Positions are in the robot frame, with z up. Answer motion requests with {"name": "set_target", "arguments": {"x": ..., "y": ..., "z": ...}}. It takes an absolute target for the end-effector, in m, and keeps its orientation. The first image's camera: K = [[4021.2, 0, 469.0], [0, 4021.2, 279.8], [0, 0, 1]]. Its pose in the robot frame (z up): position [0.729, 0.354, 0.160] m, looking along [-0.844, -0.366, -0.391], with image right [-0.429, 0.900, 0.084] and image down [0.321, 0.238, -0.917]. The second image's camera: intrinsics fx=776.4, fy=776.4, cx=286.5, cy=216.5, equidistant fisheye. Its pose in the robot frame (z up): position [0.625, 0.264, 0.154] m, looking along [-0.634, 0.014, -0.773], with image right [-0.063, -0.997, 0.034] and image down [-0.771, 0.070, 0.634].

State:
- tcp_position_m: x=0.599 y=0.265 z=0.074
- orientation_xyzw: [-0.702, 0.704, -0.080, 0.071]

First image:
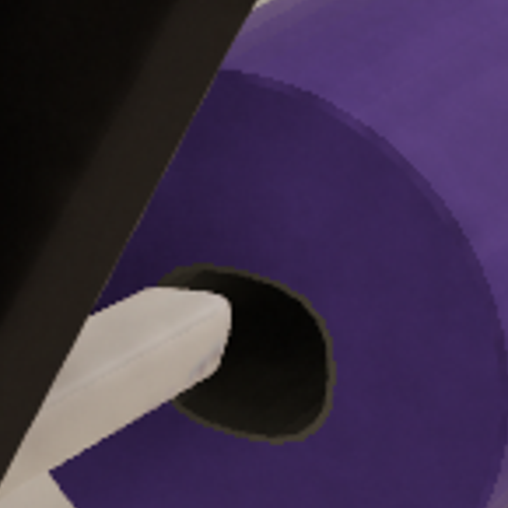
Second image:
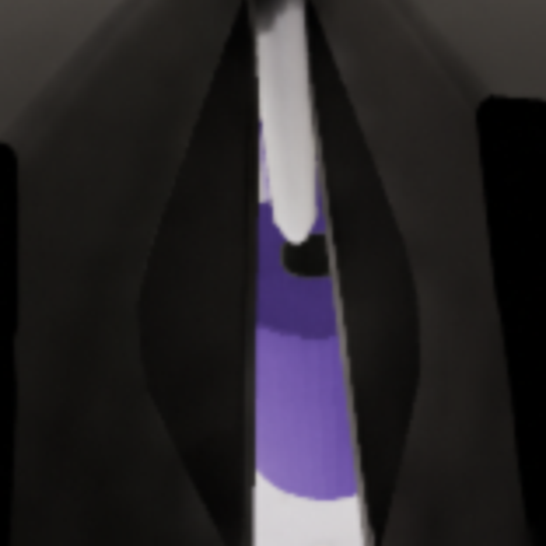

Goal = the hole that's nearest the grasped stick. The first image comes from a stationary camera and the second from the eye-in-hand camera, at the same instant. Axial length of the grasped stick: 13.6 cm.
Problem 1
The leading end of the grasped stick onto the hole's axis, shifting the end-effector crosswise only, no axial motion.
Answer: {"name": "set_target", "arguments": {"x": 0.599, "y": 0.262, "z": 0.067}}
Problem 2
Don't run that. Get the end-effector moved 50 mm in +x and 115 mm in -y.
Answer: {"name": "set_target", "arguments": {"x": 0.649, "y": 0.150, "z": 0.074}}
